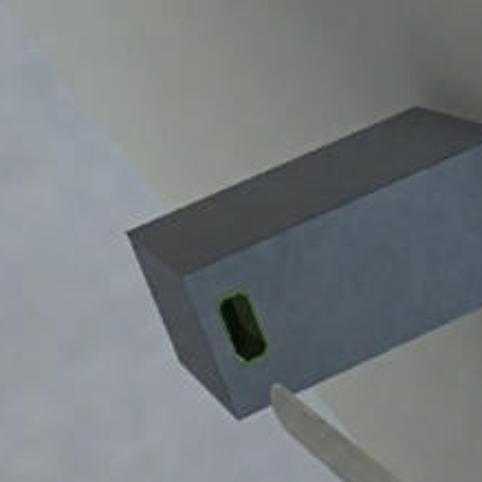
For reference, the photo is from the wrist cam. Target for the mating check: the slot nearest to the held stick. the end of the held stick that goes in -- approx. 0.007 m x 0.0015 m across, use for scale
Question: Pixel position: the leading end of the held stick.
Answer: [276, 402]
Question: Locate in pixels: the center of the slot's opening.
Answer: [243, 327]
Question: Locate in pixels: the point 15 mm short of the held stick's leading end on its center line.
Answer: [314, 434]
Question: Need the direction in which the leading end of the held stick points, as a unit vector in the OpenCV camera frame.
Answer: [-0.36, -0.32, 0.88]
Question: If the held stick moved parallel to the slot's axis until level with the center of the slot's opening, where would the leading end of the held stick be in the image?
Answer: [226, 357]
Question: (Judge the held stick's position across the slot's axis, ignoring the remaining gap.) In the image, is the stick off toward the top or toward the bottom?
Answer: Bottom
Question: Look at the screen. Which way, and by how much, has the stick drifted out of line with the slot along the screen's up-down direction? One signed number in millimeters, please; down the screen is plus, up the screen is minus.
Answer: +4.2 mm
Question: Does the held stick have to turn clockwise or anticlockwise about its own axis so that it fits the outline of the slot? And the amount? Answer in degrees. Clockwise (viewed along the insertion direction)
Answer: Anticlockwise, 4 deg
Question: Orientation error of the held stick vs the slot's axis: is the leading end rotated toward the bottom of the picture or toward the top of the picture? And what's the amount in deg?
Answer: 0 deg
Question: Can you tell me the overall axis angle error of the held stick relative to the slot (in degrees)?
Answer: 1 deg
